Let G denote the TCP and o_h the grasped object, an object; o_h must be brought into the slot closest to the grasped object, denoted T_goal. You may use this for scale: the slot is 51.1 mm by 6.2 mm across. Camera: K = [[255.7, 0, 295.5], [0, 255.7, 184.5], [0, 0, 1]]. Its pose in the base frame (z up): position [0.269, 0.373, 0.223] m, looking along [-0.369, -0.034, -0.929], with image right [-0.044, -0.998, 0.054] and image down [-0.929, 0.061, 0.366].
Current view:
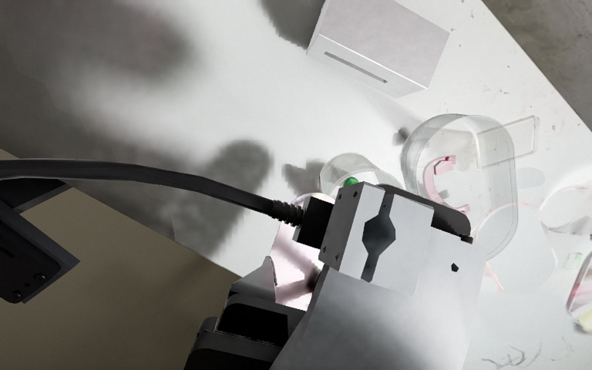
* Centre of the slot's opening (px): (356, 67)
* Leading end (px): (324, 194)
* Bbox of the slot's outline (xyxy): [324, 51, 387, 82]
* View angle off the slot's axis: 67.4°
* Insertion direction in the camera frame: [0.35, -0.93, -0.08]
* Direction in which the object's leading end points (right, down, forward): [0.34, -0.94, -0.07]
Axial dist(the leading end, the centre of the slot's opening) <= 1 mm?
No
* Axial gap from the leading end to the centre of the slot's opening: 93 mm
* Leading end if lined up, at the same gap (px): (310, 188)
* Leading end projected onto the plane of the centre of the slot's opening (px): (371, 73)
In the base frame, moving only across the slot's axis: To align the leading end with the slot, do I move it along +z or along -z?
-z
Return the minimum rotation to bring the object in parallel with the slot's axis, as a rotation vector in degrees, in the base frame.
[0, -1, -1]
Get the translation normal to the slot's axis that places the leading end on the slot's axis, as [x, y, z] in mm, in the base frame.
[4.1, 10.4, -2.5]
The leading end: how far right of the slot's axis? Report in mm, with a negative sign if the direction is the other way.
+11
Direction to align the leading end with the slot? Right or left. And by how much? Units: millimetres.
Left, 11 mm
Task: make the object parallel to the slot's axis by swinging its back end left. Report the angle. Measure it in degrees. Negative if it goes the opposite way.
+0.9
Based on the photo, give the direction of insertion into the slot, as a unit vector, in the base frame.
[0.88, -0.41, -0.25]
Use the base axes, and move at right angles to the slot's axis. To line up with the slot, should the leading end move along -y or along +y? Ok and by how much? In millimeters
+y, 10 mm
